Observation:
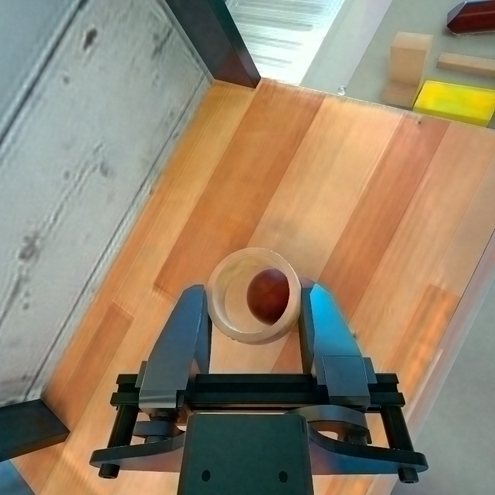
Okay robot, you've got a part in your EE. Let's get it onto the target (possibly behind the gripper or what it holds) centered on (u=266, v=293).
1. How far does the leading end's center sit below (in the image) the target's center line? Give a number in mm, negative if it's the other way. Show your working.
Leading end at [258, 299], target at [266, 293]
Gap along the axis ≈ 3.8 mm
Pushed straight on, it lands at [261, 300]
Its miss has a component of 7.6 px toward the bottom of the picture
Scale that way ≈ 2.11 px/mm
Offset = 7.6 / 2.11 = 3.6 mm
Answer: 3.6
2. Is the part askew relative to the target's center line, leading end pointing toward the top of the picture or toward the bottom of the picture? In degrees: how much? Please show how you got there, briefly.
Leading end at [258, 299]
10 mm back along its center line: [253, 294]
If it were straight, that would be at [251, 297]
The difference has a component of 3.1 px toward the top of the picture
At about 2.3 px/mm, that's 3.1 / 2.3 = 1.3 mm
Its rear end leans asin(1.3 / 10) = 7° that way, so its leading end points toward the bottom of the picture
Answer: Down, 7 degrees
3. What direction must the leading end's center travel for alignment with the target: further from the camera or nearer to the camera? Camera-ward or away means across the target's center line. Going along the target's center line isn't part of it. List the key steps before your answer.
Leading end at [258, 299], target at [266, 293]
Gap along the axis ≈ 3.8 mm
Pushed straight on, it lands at [261, 300]
Its miss has a component of 3.6 px further from the camera
Scale that way ≈ 2.0 px/mm
Offset = 3.6 / 2.0 = 1.8 mm
Answer: Nearer
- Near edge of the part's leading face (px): [301, 312]
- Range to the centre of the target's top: 15.2 cm
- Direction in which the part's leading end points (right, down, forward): [0.28, 0.35, 0.90]
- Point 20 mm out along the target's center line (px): [252, 289]
